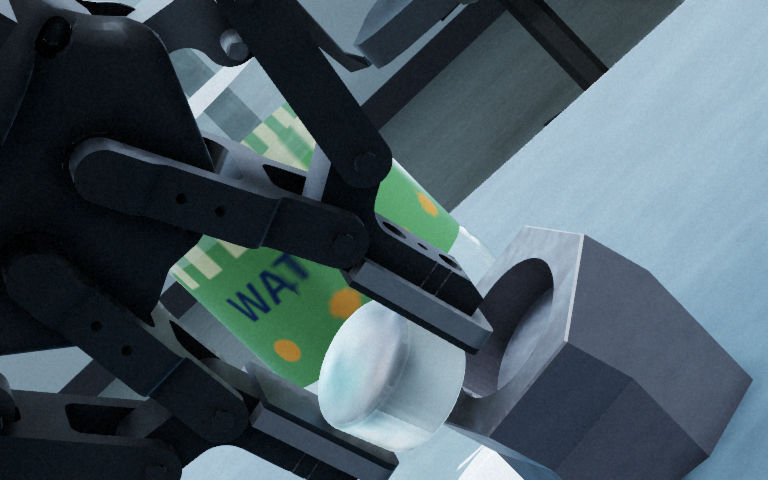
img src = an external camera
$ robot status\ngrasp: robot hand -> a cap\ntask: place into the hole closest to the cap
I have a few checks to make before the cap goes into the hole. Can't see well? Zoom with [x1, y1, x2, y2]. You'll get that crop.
[250, 80, 650, 480]
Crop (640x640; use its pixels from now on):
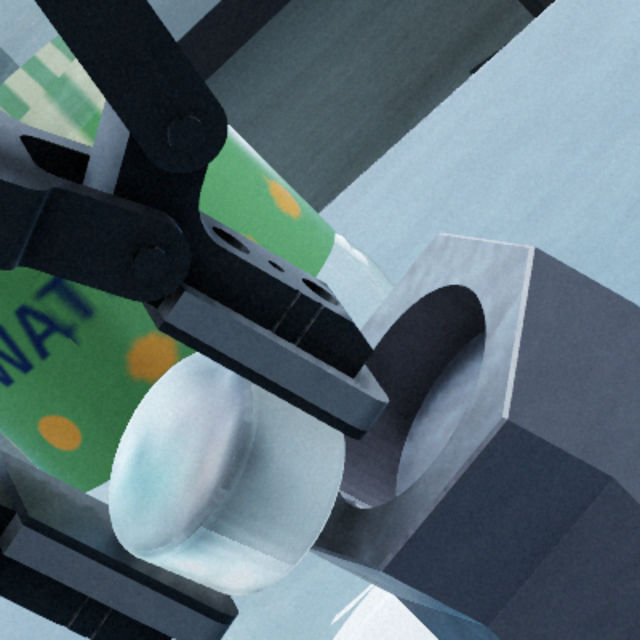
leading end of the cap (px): [276, 494]
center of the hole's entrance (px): [408, 395]
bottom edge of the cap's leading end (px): [226, 593]
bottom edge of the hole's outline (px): [350, 505]
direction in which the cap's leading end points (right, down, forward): [0.76, 0.39, 0.51]
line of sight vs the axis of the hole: 63.6 degrees
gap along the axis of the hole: 12.1 mm
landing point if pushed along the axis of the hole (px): [343, 529]
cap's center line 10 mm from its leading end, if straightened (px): [219, 465]
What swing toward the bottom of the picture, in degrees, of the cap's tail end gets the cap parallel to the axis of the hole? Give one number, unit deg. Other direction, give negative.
-1.4
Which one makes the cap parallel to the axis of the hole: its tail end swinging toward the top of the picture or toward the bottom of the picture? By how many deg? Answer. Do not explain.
1.4 degrees up
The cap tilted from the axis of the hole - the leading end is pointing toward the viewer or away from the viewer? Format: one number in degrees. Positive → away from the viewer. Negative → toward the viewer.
7.6
